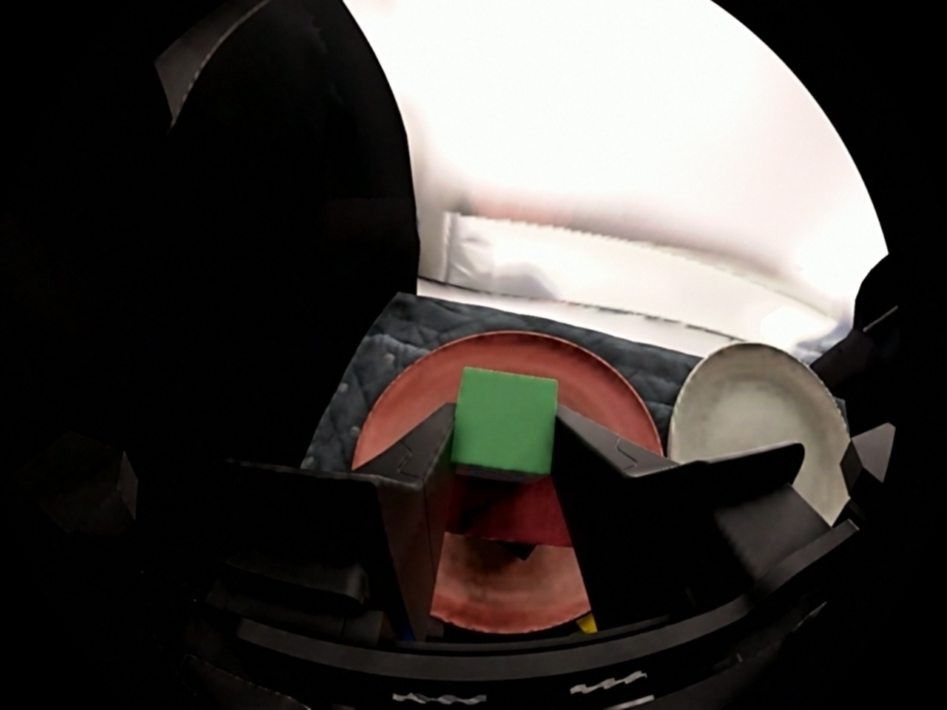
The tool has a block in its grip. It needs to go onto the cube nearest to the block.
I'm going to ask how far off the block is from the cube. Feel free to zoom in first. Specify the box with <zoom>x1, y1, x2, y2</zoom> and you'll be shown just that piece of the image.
<zoom>410, 280, 710, 580</zoom>
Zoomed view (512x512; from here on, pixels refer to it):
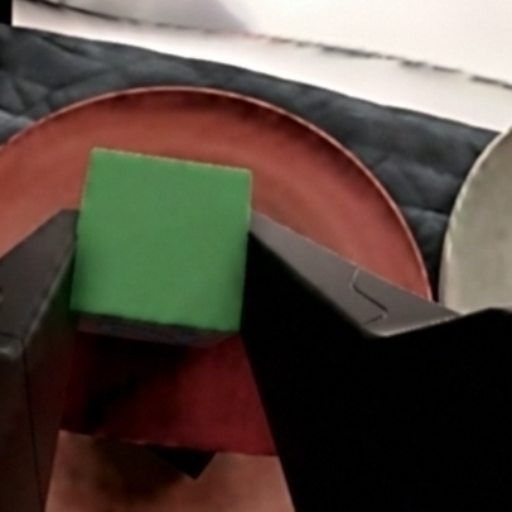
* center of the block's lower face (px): (149, 274)
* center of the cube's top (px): (179, 332)
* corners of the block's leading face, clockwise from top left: (93, 202), (222, 220), (208, 349), (71, 330)
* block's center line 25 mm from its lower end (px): (161, 242)
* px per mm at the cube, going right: 4.7
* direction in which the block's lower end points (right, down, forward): [-0.01, 0.46, 0.89]
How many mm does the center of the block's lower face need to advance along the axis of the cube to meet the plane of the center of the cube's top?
Unclear when looking along the axis: roughly 0 to 12 mm. A look from the side would help.
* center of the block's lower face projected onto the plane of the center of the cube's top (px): (150, 281)
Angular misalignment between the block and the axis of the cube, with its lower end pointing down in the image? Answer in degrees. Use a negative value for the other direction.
-4
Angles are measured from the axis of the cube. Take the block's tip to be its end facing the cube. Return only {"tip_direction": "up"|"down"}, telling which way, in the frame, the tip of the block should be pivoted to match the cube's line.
{"tip_direction": "down"}
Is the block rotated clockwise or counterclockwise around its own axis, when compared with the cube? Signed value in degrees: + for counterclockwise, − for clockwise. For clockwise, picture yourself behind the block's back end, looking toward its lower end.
0
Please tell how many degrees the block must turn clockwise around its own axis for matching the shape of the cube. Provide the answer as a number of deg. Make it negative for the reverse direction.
0
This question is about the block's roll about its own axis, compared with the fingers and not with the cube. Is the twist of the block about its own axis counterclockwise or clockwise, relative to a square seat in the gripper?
clockwise
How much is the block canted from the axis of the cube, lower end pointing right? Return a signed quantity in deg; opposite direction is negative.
-7
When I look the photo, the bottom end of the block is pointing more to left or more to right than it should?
left
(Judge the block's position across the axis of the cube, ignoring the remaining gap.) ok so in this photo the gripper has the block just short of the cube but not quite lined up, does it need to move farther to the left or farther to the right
farther to the right
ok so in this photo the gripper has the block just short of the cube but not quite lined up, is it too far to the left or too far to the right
too far to the left
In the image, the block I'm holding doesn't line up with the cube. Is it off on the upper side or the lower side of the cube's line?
upper
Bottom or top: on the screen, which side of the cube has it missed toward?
top
